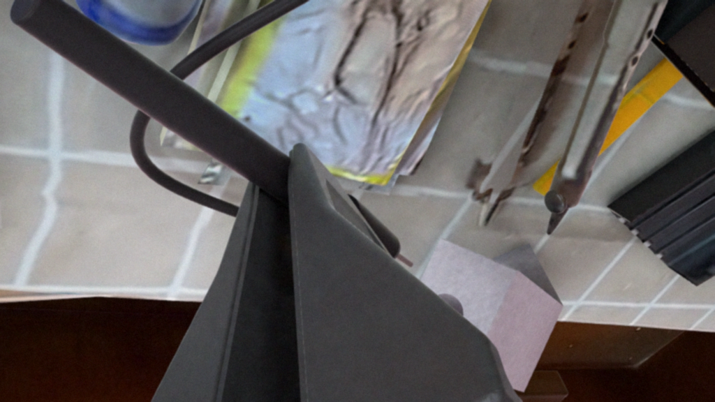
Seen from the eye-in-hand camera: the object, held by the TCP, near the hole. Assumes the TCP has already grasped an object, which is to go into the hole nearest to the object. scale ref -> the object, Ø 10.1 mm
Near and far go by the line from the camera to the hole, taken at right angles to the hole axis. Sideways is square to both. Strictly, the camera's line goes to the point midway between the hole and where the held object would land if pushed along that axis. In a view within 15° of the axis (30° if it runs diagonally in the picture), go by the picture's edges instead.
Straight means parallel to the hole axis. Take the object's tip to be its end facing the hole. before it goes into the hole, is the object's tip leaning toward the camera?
yes

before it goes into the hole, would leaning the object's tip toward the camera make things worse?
yes

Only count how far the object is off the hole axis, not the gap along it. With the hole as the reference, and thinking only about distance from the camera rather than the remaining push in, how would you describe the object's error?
Further from the camera than the target

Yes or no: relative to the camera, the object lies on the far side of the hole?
Yes

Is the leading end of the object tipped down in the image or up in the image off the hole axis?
down

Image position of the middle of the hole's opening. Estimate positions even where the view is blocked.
(443, 314)

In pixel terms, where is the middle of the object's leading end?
(413, 266)

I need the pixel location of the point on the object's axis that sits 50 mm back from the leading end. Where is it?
(300, 190)

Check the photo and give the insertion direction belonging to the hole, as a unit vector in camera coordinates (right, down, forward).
[0.48, 0.31, 0.82]

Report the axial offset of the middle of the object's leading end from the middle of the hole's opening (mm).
18 mm

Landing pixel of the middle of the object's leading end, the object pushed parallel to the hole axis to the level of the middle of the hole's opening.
(440, 281)

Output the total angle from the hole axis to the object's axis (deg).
4°
